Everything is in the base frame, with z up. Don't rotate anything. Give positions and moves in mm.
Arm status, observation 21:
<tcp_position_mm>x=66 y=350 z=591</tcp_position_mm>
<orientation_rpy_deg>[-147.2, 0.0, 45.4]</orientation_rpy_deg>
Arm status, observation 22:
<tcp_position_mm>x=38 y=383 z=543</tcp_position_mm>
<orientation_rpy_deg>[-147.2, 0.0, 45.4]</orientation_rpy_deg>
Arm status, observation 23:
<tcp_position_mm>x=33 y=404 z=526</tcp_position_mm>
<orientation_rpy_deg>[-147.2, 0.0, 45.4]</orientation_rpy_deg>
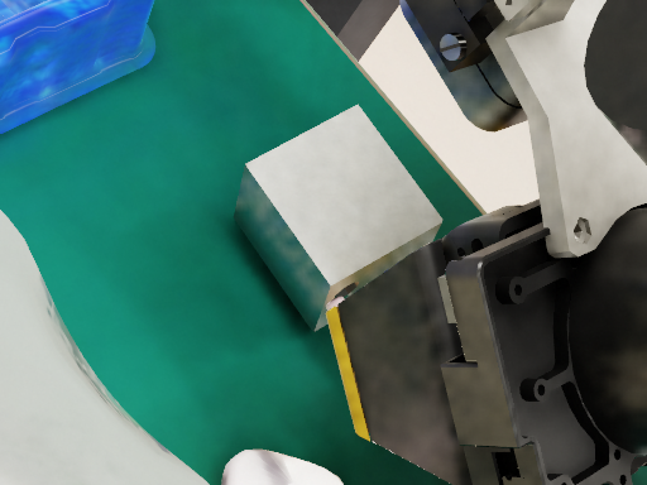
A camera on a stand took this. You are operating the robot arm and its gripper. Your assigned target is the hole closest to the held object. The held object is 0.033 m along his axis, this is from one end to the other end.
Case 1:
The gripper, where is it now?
x=33 y=404 z=526
